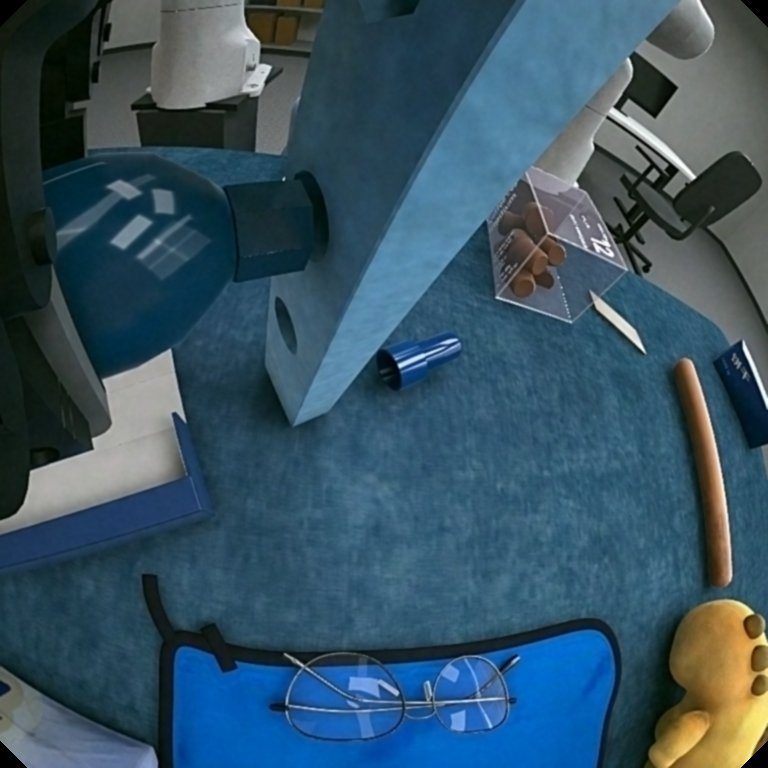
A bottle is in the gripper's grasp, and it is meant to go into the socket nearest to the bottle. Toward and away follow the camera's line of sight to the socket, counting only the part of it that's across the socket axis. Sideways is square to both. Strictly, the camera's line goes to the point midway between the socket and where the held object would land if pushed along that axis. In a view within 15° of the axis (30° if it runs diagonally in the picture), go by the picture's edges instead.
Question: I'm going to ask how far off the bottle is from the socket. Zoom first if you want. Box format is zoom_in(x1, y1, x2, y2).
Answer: zoom_in(50, 10, 490, 450)
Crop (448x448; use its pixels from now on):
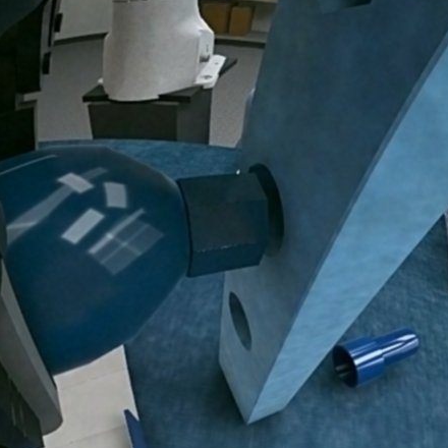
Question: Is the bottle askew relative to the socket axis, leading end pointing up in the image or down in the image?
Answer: Down
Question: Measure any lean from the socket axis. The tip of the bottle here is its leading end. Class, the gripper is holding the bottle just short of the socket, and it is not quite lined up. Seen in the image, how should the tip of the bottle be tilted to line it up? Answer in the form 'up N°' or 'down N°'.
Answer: up 5°
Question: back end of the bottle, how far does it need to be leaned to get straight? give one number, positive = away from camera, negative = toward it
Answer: +4°
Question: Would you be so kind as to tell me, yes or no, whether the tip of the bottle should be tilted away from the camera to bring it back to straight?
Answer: No
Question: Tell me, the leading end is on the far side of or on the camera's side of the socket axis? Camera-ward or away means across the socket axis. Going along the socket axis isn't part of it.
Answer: Camera's side
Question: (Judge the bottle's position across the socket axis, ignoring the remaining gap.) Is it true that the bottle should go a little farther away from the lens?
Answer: Yes
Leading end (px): [249, 218]
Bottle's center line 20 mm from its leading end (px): [159, 232]
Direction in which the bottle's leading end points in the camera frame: [0.81, -0.30, 0.51]
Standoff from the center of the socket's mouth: 3.8 mm
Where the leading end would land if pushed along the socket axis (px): [265, 215]
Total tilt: 7°
